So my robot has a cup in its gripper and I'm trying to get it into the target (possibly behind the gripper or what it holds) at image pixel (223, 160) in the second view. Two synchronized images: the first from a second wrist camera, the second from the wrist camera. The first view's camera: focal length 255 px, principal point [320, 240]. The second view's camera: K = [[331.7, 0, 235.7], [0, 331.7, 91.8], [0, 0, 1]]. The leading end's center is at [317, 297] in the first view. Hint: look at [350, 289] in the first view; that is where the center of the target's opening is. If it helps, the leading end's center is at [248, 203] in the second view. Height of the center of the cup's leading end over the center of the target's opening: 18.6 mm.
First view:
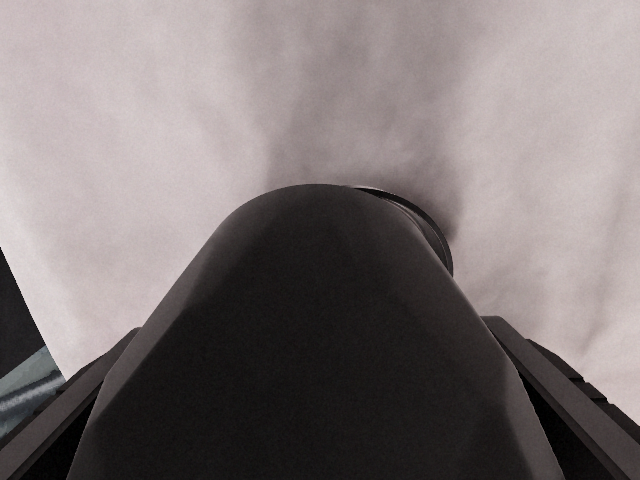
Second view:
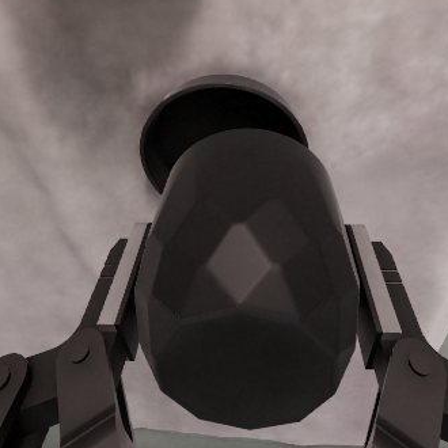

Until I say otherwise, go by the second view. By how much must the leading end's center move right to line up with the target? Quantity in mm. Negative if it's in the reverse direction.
-14
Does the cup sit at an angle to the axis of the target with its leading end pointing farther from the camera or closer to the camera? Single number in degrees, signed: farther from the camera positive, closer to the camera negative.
+6
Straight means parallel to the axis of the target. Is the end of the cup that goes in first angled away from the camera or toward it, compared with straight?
away
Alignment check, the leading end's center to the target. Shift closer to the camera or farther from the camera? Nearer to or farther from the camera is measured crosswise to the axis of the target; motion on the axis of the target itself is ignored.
closer
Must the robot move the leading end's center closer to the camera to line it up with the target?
yes
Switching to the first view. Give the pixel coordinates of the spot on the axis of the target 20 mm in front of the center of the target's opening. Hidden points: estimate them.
[356, 322]
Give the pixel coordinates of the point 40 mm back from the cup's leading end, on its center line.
[314, 438]
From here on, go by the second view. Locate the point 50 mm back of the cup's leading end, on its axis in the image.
[246, 311]
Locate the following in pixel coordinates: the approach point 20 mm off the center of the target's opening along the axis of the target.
[219, 188]
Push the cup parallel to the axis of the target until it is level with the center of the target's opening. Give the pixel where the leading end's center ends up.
[249, 176]
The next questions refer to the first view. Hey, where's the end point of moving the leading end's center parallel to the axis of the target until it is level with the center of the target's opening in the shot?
[318, 269]
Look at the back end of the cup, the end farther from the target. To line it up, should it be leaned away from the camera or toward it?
Toward it
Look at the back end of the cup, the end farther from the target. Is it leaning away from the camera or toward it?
Away
